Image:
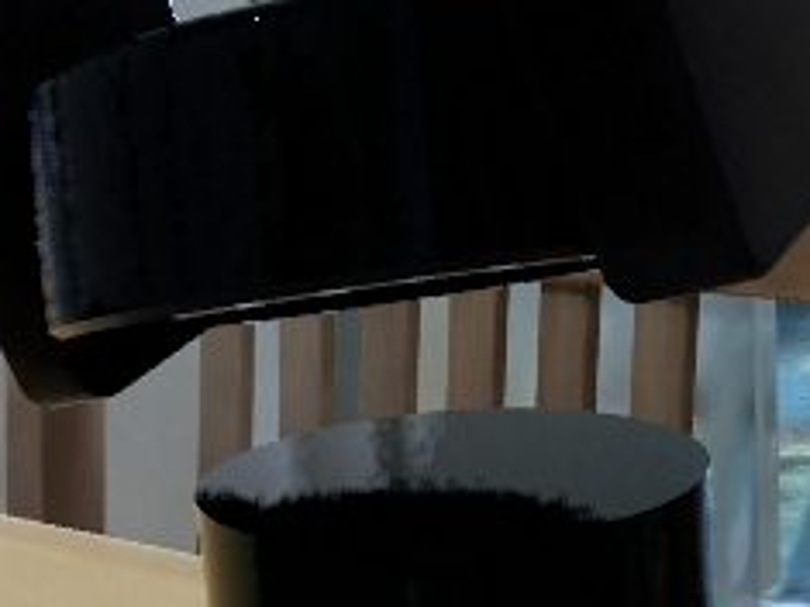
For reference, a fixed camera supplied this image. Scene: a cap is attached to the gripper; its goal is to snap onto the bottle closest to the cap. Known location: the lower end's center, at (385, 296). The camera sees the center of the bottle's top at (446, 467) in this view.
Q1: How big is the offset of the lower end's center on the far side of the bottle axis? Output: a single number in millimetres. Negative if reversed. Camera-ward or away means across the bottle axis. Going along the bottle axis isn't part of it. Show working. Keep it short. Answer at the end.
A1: Lower end at (385, 296), bottle at (446, 467)
Gap along the axis ≈ 10.3 mm
Pushed straight on, it lands at (399, 463)
Its miss has a component of 7.4 px away from the camera
Scale that way ≈ 4.24 px/mm
Offset = 7.4 / 4.24 = 1.7 mm
So: 1.7

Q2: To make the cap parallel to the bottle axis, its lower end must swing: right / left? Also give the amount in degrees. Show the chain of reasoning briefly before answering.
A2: Lower end at (385, 296)
10 mm back along its center line: (361, 127)
If it were straight, that would be at (370, 124)
The difference has a component of 9.6 px left
At about 17.18 px/mm, that's 9.6 / 17.18 = 0.6 mm
Its back end leans asin(0.6 / 10) = 3° that way, so its lower end points right
So: 3 deg left

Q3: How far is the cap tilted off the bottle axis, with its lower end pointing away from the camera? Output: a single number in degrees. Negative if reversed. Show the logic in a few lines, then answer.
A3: If it were straight, the cap would be seen about 81° from end-on
It's seen about 92° from end-on
Its back end leans 92 - 81 = 11° away from the camera, so its lower end points towards the camera
So: -11
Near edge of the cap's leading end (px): (373, 283)
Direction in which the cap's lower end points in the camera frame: [0.14, 0.99, 0.07]
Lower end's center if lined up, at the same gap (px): (433, 296)
